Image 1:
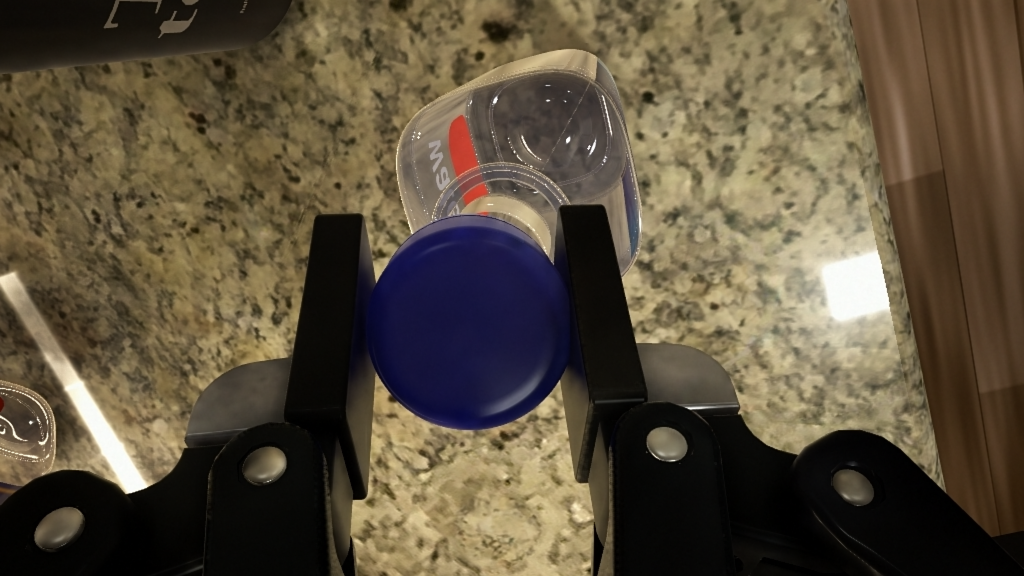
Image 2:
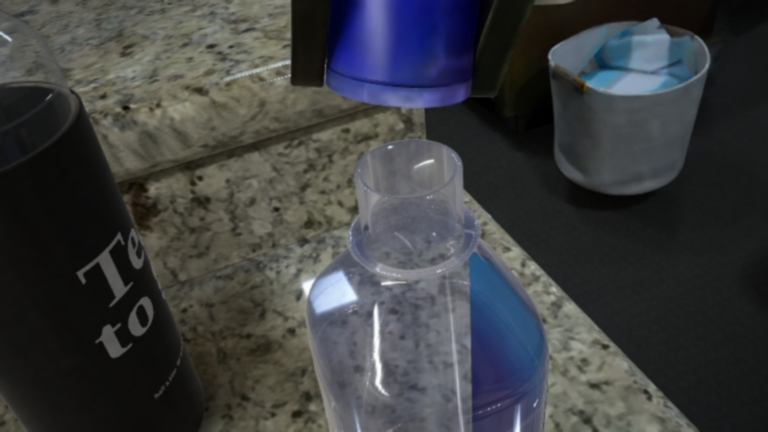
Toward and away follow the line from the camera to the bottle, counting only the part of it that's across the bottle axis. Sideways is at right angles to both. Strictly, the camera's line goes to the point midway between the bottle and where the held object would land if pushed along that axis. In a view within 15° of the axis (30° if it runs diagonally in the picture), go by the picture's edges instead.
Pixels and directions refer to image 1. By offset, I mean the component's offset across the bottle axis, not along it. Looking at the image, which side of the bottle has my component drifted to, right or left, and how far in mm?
Left, 1 mm
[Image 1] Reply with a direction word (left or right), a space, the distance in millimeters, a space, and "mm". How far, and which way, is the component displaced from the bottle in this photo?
left 1 mm
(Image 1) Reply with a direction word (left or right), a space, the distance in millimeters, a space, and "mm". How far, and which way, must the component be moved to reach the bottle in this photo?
right 1 mm
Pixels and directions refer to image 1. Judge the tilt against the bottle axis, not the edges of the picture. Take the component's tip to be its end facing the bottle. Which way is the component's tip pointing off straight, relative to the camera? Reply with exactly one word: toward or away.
away
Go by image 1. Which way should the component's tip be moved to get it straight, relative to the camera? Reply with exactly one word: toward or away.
toward
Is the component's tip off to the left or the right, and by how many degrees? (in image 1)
The left, 5°
